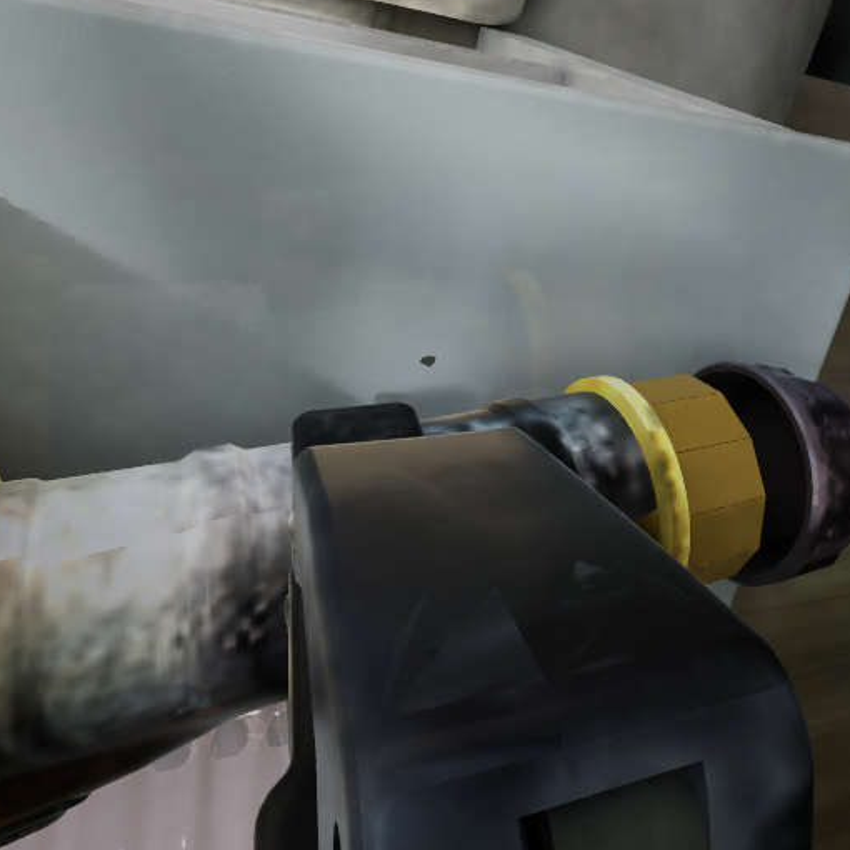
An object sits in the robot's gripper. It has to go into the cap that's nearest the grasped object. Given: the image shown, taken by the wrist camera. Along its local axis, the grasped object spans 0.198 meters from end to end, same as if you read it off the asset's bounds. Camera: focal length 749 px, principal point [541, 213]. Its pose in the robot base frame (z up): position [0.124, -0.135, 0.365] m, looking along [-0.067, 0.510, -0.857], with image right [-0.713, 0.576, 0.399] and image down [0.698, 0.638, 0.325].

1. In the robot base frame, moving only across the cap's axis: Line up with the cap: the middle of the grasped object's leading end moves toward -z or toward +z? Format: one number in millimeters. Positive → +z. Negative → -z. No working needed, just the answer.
-0.6

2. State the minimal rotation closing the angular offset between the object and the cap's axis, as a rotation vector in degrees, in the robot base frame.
[1, 0, -8]

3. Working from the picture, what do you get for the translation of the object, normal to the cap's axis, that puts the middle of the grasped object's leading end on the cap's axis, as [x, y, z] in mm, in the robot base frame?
[0.2, 0.1, -0.6]

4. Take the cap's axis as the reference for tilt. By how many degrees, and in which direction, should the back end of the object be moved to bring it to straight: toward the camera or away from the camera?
4°, toward the camera

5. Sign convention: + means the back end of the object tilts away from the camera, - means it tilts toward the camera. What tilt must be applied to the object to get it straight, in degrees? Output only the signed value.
-4

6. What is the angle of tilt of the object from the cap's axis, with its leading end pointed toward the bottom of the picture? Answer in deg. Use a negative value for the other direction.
-7

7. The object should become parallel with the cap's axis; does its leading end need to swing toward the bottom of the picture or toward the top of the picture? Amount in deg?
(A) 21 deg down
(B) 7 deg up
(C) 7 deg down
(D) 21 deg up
C
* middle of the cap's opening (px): [729, 469]
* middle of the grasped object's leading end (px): [694, 472]
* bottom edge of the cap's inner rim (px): [743, 576]
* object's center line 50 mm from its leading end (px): [502, 516]
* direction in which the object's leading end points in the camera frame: [0.88, -0.02, 0.47]
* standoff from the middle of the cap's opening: 11.6 mm
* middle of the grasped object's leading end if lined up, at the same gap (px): [692, 471]
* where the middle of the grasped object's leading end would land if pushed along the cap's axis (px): [730, 469]
